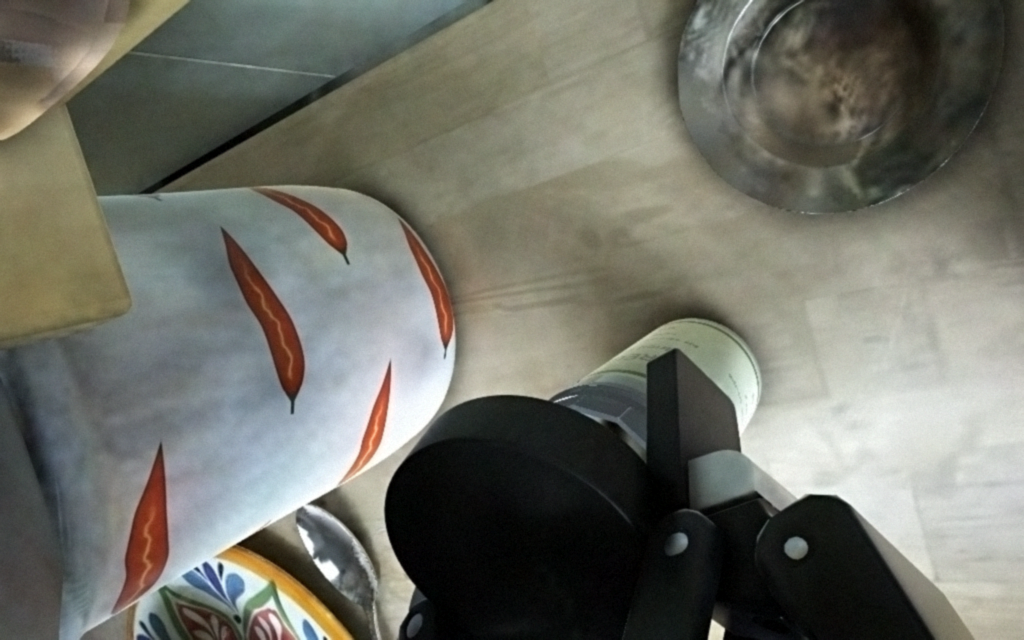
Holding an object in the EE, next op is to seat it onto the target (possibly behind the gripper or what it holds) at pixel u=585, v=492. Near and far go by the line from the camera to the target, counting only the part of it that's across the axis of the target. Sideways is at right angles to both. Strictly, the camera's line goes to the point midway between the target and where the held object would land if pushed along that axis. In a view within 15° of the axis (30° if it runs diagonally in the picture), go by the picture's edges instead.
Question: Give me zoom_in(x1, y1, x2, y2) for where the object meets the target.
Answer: zoom_in(350, 100, 890, 640)
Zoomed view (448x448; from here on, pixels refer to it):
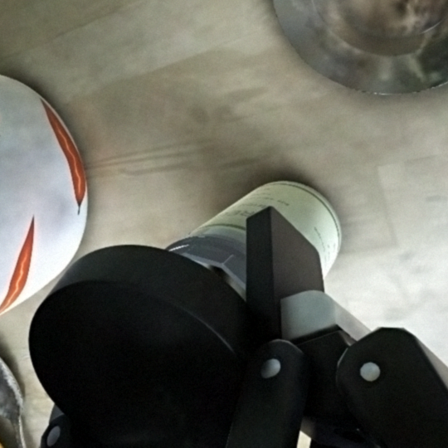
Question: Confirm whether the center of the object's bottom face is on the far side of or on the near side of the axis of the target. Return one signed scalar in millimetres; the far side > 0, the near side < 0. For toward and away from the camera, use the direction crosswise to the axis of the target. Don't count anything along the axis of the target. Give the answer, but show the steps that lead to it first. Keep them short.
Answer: Leading end at (155, 337), target at (195, 325)
Gap along the axis ≈ 36.4 mm
Pushed straight on, it lands at (215, 280)
Its miss has a component of 45.7 px to the near side
Scale that way ≈ 2.92 px/mm
Offset = 45.7 / 2.92 = 15.7 mm
Answer: -15.7
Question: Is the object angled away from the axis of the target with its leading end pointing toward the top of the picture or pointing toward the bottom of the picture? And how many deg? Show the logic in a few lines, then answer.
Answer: Leading end at (155, 337)
10 mm back along its center line: (139, 369)
If it were straight, that would be at (133, 358)
The difference has a component of 12.3 px toward the bottom of the picture
At about 4.84 px/mm, that's 12.3 / 4.84 = 2.5 mm
Its back end leans asin(2.5 / 10) = 14° that way, so its leading end points toward the top of the picture
Answer: Up, 14°
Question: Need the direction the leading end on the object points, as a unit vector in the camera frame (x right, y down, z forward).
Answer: [0.36, -0.45, 0.82]
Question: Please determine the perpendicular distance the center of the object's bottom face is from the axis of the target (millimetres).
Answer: 16.4 mm
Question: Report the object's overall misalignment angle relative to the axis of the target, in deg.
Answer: 16°
